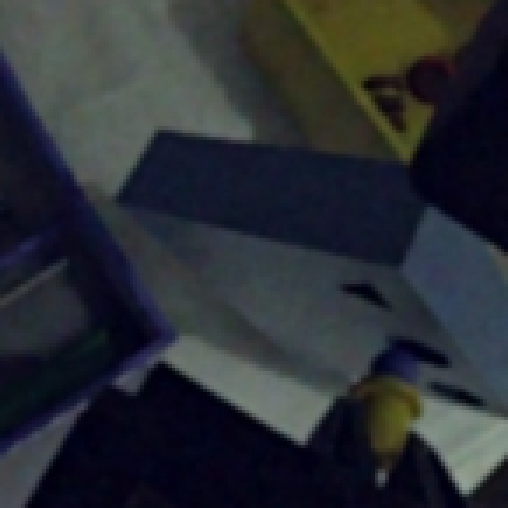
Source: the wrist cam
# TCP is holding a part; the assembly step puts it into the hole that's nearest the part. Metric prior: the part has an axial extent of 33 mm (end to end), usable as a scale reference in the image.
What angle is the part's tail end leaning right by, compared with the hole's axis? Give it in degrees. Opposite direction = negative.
7
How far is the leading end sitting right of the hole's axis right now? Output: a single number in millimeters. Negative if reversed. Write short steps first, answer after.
Leading end at [397, 360], hole at [418, 352]
Gap along the axis ≈ 6.2 mm
Pushed straight in, it lands at [405, 340]
Its miss has a component of 15.9 px left
Scale that way ≈ 3.62 px/mm
Offset = 15.9 / 3.62 = 4.4 mm
Answer: -4.4
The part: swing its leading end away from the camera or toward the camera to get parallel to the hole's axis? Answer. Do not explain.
toward
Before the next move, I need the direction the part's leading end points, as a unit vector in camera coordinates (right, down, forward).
[0.24, -0.52, 0.82]
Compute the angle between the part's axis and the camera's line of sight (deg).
52
